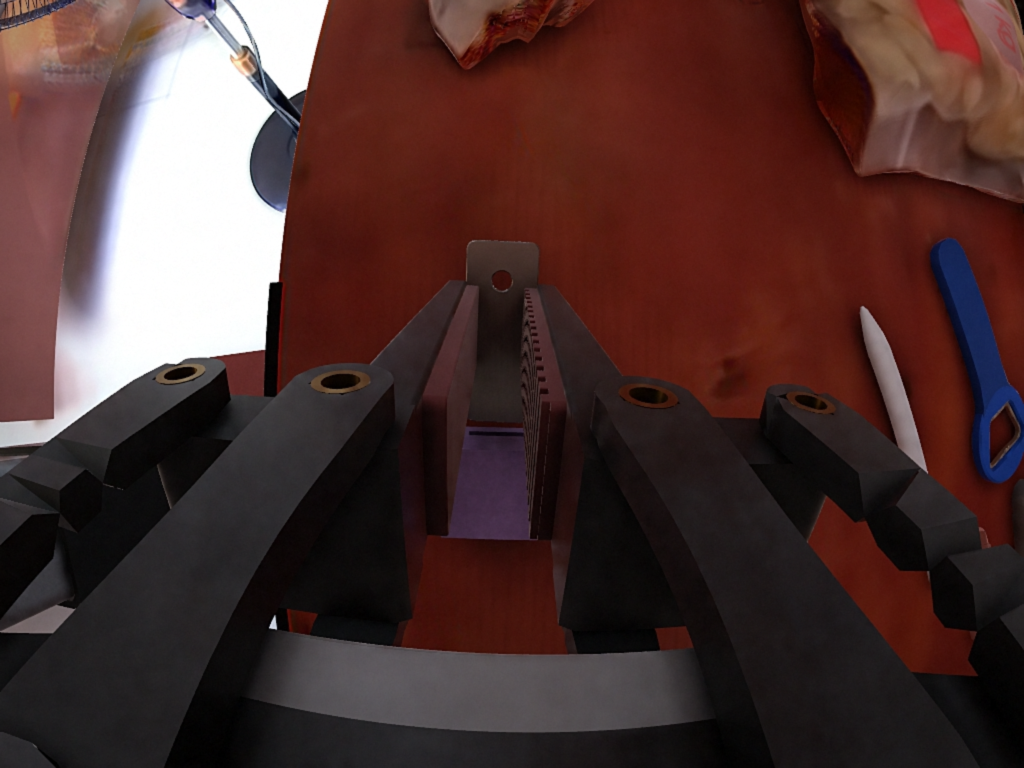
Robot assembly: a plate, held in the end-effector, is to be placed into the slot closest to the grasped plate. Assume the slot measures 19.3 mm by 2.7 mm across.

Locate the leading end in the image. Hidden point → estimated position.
(496, 421)

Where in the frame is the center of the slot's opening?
(503, 434)

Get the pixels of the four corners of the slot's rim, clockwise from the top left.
(469, 431), (538, 432), (539, 436), (468, 435)

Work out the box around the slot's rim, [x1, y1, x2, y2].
[468, 431, 539, 436]

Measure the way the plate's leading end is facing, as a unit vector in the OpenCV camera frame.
[-0.04, 0.94, 0.32]

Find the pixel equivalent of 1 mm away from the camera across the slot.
1.5

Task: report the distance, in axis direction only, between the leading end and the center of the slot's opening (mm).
4 mm

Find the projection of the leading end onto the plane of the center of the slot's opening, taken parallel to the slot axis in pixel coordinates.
(496, 434)

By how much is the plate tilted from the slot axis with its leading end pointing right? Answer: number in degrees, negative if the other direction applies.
-0.9

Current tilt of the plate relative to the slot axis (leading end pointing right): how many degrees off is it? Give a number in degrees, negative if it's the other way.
-0.9

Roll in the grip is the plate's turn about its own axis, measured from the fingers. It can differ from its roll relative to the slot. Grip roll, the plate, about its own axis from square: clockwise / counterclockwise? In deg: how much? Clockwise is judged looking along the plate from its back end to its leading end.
clockwise, 1.4°
